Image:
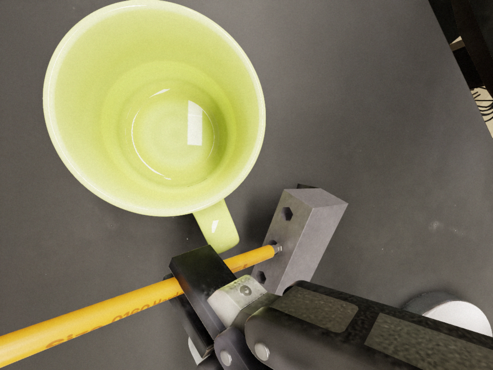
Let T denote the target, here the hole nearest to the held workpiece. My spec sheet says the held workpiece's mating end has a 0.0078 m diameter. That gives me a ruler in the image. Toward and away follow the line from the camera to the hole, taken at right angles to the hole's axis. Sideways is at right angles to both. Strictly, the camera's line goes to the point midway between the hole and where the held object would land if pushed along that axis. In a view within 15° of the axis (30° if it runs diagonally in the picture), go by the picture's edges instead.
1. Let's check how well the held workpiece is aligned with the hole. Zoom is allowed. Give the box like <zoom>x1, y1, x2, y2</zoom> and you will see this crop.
<zoom>220, 200, 320, 300</zoom>
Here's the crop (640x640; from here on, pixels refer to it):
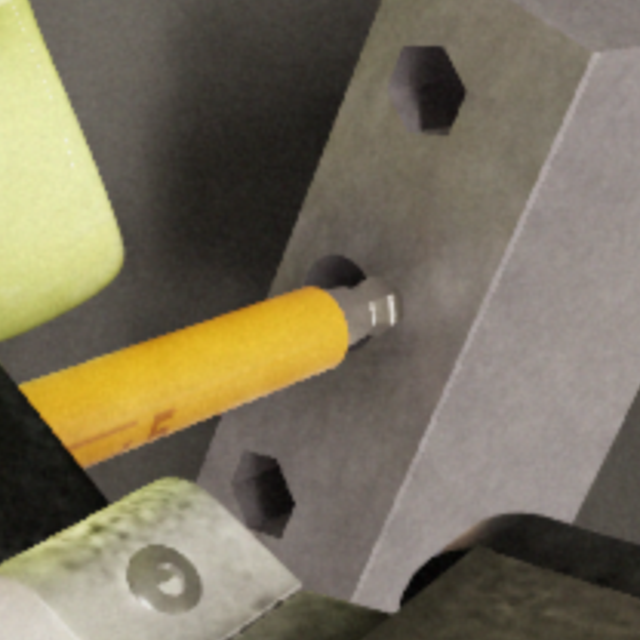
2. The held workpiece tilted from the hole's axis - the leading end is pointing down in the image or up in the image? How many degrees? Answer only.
Up, 3°
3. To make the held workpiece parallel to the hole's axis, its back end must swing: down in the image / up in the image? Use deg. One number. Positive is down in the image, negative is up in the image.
-3
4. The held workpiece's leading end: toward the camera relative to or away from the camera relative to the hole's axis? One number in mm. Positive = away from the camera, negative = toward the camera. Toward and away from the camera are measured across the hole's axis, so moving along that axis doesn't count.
-7
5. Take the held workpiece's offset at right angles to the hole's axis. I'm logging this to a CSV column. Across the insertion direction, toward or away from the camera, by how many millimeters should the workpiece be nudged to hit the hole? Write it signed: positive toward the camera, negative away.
-7
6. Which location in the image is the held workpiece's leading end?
(388, 300)
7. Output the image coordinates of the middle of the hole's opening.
(339, 303)
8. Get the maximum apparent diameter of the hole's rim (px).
100 px
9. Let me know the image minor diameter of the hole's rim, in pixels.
69 px
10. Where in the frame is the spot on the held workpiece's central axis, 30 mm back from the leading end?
(177, 380)
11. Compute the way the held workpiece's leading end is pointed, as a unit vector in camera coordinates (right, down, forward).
[0.72, -0.05, 0.70]
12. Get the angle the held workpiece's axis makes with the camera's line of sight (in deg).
41°
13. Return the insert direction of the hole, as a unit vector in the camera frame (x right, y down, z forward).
[0.74, -0.01, 0.67]
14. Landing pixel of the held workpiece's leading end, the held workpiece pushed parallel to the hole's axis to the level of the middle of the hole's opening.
(391, 299)
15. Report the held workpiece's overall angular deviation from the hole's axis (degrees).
3°
